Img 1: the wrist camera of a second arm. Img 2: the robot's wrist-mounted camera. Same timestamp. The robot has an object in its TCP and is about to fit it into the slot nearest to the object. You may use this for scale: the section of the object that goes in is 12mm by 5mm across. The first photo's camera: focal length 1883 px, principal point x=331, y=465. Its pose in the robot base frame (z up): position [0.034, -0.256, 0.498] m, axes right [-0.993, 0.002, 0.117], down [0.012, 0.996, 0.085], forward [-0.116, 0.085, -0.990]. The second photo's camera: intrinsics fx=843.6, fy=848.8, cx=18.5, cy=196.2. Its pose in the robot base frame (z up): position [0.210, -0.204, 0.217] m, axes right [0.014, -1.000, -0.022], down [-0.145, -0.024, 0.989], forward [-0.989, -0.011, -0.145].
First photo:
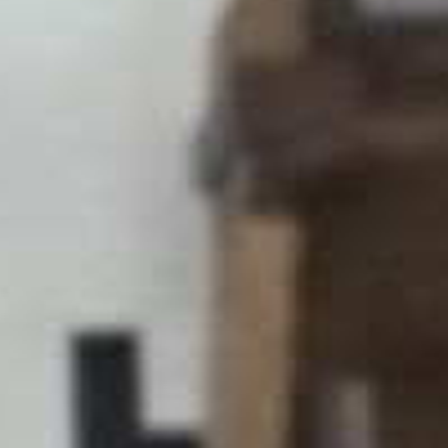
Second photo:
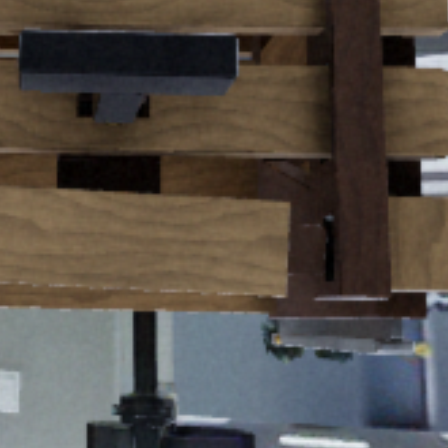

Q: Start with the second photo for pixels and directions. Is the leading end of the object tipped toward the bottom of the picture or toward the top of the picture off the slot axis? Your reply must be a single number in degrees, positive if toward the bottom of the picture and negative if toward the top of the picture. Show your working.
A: Leading end at x=323, y=250
50 mm back along its center line: x=115, y=239
If it were straight, that would be at x=112, y=246
The difference has a component of 6.4 px toward the top of the picture
At about 4.25 px/mm, that's 6.4 / 4.25 = 1.5 mm
Its back end leans asin(1.5 / 50) = 2° that way, so its leading end points toward the bottom of the picture
Final answer: 2

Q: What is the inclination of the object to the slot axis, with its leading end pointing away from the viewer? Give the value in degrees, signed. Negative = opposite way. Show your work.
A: If it were straight, the object would be seen about 72° from end-on
It's seen about 66° from end-on
Its back end leans 72 - 66 = 6° toward the viewer, so its leading end points away from the viewer
Final answer: 6
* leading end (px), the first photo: x=258, y=155
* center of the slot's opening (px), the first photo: x=272, y=142
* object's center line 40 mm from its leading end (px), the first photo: x=243, y=408
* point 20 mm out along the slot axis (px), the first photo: x=278, y=269
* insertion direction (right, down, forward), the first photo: [-0.05, -0.99, -0.09]
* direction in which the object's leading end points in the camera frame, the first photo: [0.06, -0.99, -0.10]
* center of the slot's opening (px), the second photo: x=328, y=248
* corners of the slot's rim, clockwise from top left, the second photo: x=323, y=219, x=331, y=216, x=333, y=278, x=325, y=279
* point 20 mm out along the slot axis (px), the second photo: x=244, y=246
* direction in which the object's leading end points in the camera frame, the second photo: [1.00, 0.06, 0.07]
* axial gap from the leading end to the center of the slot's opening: 2.1 mm
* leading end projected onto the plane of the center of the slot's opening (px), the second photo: x=332, y=250
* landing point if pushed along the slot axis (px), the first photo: x=257, y=142

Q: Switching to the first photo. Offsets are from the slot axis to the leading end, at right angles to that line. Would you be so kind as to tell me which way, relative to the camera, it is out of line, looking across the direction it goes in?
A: Toward the camera

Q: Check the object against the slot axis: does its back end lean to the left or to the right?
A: left

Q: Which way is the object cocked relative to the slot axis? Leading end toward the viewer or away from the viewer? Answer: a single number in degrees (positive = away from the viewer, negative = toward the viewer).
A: -1
